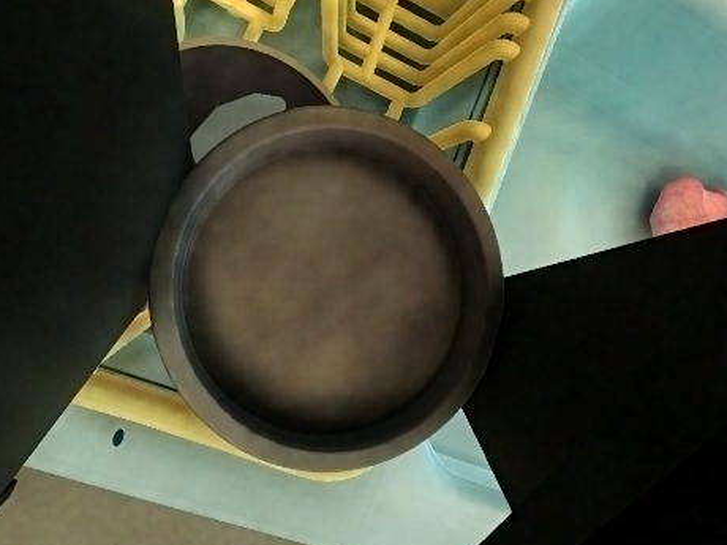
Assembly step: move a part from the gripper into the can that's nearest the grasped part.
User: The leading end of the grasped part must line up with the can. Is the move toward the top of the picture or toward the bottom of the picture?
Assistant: Up

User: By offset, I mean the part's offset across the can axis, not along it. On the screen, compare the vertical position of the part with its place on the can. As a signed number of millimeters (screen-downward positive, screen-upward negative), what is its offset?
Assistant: +26 mm

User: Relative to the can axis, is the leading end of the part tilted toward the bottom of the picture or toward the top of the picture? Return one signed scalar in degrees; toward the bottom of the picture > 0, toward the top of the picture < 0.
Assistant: 0

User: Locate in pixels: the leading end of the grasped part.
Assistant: (332, 292)

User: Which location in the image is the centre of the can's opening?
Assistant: (233, 177)

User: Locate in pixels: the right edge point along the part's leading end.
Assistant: (462, 291)

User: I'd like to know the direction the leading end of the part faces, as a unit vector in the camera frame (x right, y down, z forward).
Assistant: [-0.23, -0.05, 0.97]

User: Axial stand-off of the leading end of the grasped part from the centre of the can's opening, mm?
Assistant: Can't tell exactly from nearly end-on: probably 14 to 25 mm. A look from the side would settle it.

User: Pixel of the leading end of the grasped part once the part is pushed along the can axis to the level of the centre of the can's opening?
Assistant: (314, 289)

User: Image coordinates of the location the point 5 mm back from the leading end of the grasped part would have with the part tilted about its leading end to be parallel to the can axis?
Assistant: (338, 292)
